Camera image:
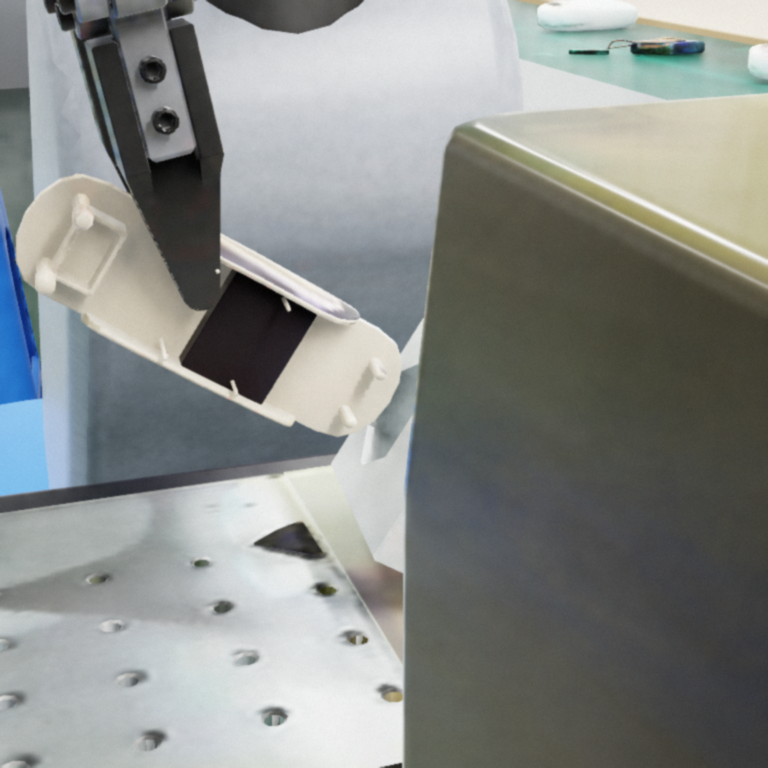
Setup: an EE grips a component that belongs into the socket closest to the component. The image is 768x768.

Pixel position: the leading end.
[388, 401]

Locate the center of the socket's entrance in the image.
[393, 413]

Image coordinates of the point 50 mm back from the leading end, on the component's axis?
[204, 305]

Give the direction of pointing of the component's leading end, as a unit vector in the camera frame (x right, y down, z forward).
[0.82, 0.43, 0.38]

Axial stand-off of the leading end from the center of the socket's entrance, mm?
2.5 mm

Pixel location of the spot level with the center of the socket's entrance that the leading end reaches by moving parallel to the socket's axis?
[397, 405]

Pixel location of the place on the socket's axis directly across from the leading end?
[384, 408]

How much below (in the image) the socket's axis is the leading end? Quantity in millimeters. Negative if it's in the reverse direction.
-1.9

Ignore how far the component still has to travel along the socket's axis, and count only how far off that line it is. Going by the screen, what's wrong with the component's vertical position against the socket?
It's high

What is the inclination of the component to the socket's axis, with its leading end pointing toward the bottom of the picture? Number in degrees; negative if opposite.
0

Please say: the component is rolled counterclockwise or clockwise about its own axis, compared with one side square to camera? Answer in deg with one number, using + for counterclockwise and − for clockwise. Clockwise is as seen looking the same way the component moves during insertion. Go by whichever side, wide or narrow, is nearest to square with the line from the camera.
-14

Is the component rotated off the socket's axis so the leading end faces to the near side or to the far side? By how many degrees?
0°

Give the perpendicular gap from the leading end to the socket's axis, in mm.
1.9 mm
